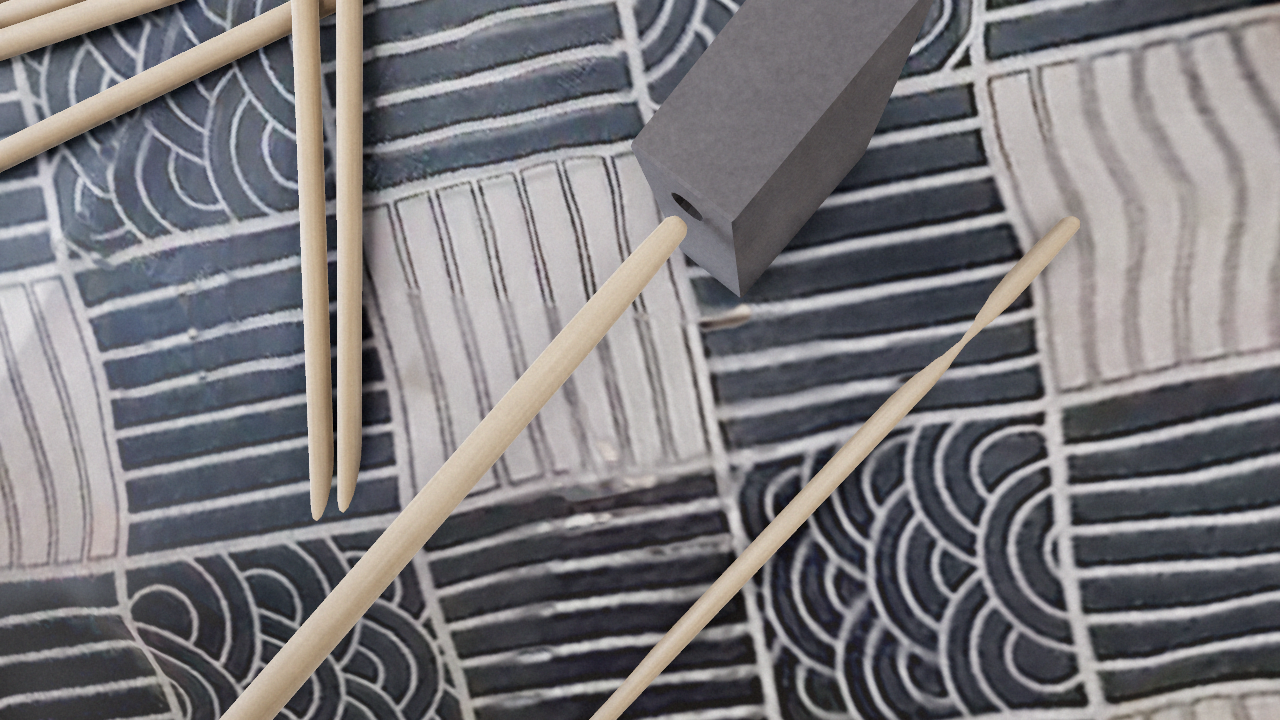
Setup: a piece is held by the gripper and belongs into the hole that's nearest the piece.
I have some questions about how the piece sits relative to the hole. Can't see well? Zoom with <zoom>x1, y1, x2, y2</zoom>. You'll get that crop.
<zoom>580, 150, 760, 330</zoom>
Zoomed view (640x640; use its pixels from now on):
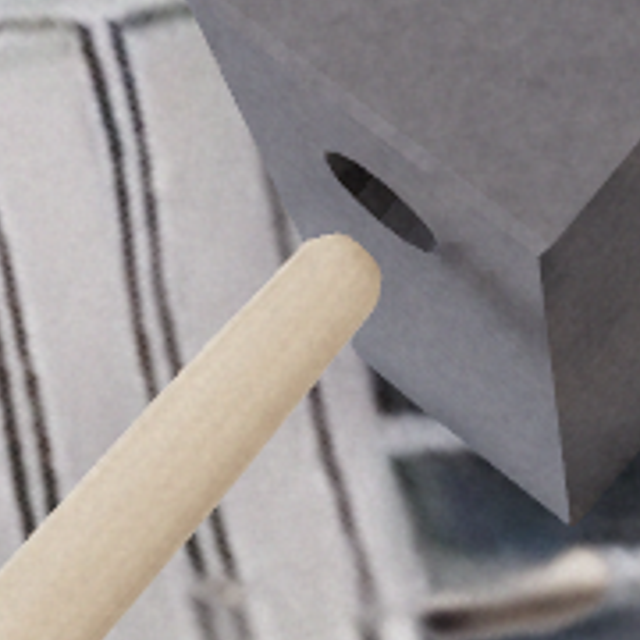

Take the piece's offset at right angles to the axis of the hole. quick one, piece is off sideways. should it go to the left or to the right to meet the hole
to the left

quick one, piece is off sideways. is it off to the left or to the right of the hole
to the right

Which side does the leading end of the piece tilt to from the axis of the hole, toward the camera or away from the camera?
away

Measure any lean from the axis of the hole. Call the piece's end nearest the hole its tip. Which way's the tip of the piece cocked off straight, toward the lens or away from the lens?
Away

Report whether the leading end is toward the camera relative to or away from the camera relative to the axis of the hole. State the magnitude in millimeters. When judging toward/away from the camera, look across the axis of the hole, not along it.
toward, 2.1 mm

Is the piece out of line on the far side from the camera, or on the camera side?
On the camera side, 2.1 mm.

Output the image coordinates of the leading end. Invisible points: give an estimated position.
(355, 257)

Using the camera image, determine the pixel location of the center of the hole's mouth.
(382, 203)

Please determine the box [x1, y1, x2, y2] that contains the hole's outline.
[324, 150, 440, 254]

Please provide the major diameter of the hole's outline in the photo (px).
151 px

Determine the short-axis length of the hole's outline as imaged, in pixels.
32 px

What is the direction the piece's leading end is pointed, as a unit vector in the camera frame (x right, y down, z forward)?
[0.64, -0.76, 0.12]

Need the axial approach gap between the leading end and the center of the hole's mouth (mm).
2.9 mm

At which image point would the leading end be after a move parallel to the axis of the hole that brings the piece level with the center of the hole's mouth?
(399, 204)
